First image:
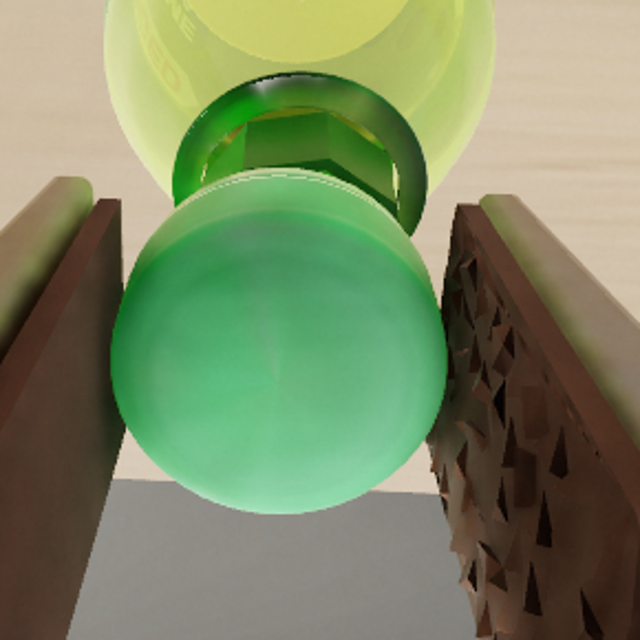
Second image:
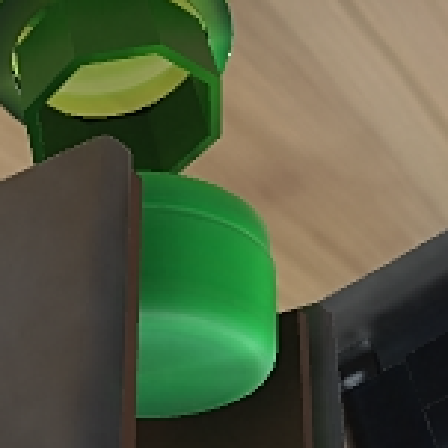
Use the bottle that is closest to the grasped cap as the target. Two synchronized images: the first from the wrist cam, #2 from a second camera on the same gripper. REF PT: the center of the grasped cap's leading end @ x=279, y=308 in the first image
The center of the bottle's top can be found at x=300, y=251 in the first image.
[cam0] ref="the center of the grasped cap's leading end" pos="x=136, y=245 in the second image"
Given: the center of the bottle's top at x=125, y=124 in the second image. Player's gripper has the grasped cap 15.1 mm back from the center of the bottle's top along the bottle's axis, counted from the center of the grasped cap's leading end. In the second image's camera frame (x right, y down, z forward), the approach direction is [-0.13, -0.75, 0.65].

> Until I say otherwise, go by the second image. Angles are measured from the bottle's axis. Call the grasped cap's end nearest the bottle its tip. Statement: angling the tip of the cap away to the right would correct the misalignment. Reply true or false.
false
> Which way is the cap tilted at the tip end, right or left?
Right
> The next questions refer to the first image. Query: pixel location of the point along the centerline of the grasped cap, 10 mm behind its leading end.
x=278, y=353
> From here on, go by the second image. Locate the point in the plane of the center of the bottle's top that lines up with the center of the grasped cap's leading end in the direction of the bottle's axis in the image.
x=116, y=148
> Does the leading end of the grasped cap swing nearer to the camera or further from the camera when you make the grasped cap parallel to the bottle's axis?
further
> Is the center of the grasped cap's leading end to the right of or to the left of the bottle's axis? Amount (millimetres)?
1.7 mm left
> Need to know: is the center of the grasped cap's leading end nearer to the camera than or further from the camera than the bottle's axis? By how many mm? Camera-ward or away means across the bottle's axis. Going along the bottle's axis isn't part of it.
3.6 mm further
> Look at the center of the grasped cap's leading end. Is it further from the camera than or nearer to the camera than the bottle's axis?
further
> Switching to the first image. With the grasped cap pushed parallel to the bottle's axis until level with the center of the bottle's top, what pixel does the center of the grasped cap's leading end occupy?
x=281, y=226
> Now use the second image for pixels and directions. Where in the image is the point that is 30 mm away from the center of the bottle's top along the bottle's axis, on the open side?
x=173, y=338
